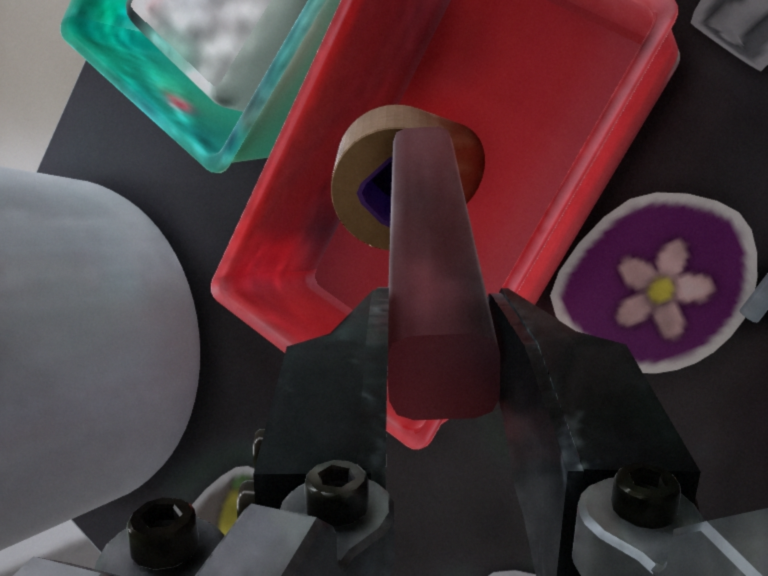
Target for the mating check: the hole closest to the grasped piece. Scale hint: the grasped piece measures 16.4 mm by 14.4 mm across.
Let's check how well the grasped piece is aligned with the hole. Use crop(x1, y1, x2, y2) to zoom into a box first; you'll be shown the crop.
crop(290, 10, 540, 260)
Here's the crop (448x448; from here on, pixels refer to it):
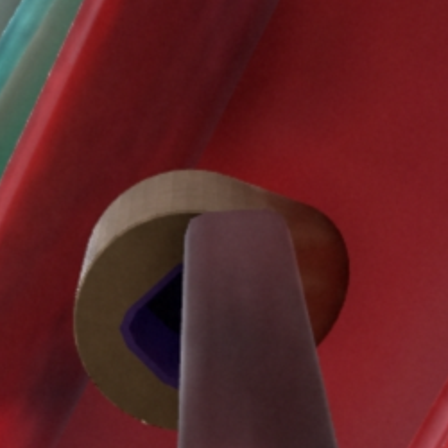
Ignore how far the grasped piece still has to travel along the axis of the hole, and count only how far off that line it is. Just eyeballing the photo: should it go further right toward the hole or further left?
It should go further left.
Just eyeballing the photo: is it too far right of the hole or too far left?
It's too far right.
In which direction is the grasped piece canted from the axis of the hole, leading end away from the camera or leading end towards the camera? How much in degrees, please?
Away, 2°
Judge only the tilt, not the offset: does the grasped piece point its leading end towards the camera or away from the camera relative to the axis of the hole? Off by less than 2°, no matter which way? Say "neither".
neither
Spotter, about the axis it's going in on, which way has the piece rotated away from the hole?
Clockwise
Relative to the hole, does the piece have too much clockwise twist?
Yes.
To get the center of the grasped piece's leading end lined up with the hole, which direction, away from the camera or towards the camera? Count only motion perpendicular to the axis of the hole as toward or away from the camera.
Away
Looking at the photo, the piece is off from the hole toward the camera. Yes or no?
Yes
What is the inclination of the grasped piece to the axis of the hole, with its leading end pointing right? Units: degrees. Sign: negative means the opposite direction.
0
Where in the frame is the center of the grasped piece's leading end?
(237, 255)
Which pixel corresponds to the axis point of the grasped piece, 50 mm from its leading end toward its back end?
(247, 362)
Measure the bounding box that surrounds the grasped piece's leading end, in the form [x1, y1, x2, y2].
[185, 208, 290, 300]
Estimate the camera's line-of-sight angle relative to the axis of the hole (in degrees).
20°
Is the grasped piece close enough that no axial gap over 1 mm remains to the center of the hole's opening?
Yes
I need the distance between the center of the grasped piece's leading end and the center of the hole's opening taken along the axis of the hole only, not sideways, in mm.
0.7 mm
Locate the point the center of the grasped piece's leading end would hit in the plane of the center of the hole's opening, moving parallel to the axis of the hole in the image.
(237, 253)
